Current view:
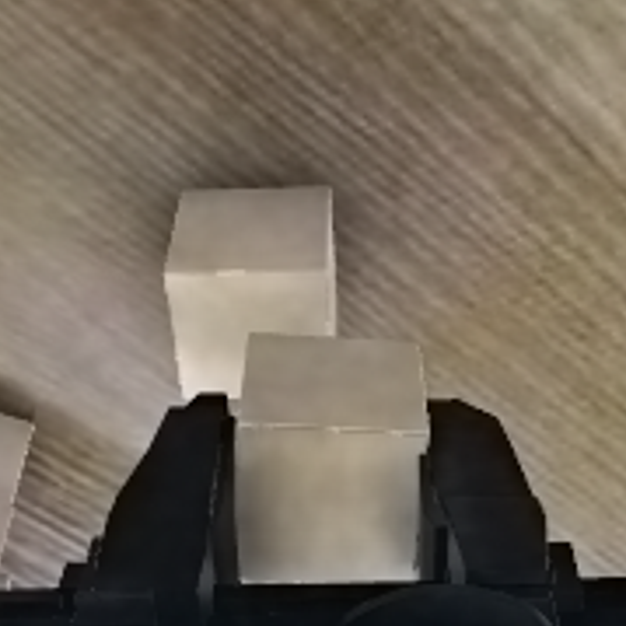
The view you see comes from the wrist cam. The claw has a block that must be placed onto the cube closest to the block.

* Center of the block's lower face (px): [328, 408]
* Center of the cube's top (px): [251, 338]
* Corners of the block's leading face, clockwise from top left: [247, 329], [419, 339], [404, 482], [243, 473]
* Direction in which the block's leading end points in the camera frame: [0.02, -0.48, 0.88]
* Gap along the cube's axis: 1.98 cm
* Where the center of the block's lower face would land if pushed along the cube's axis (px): [329, 340]
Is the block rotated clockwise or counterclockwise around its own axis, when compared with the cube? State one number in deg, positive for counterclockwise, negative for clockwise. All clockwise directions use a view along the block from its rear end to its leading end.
-6
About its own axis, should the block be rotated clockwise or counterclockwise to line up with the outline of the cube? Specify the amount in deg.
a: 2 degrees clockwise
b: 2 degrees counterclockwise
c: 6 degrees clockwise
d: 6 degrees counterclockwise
d
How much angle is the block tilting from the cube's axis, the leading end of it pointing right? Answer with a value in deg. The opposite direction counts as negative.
0
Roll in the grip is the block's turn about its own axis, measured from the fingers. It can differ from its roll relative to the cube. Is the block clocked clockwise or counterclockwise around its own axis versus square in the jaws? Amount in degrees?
Clockwise, 5 degrees
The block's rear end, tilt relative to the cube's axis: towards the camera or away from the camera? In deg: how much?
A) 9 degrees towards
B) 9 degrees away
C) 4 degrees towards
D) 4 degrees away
A
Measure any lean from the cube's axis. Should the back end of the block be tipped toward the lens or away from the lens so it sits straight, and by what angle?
Away from the lens, 9°
